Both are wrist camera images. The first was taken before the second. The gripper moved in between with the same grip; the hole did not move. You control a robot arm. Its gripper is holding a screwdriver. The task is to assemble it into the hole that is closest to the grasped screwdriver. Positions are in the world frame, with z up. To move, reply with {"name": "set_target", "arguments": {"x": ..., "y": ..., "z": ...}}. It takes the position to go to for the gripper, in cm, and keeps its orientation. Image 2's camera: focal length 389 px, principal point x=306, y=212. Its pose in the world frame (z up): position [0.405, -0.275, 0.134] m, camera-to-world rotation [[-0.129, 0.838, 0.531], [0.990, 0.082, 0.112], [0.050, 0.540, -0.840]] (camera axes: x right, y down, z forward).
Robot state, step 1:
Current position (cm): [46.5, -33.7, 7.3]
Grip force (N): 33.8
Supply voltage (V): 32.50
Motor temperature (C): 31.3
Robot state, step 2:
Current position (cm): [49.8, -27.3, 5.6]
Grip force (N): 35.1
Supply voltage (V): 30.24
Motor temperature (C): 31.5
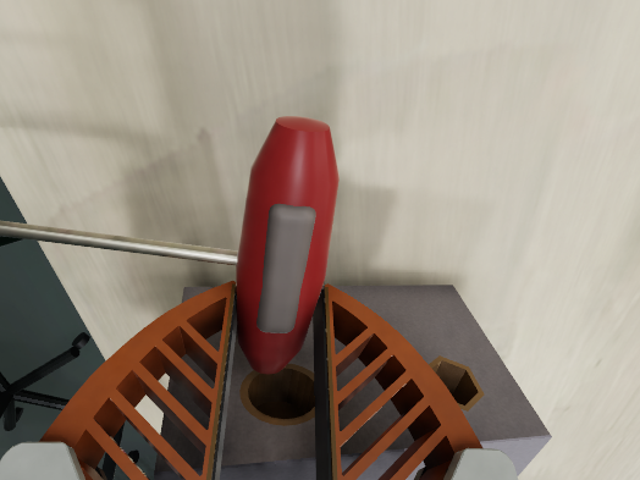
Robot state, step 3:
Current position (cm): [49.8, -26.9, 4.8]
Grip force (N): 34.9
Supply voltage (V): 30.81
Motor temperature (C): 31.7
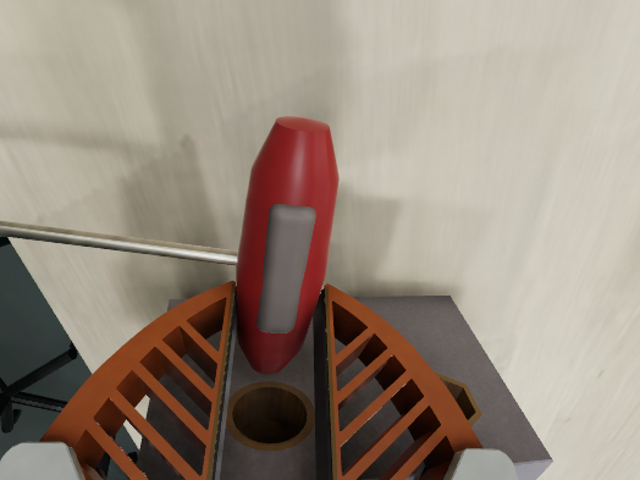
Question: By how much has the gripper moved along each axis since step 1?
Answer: [3.3, 6.8, -2.5]
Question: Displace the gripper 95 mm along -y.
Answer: {"name": "set_target", "arguments": {"x": 49.8, "y": -36.4, "z": 4.8}}
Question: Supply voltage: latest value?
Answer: 30.81 V
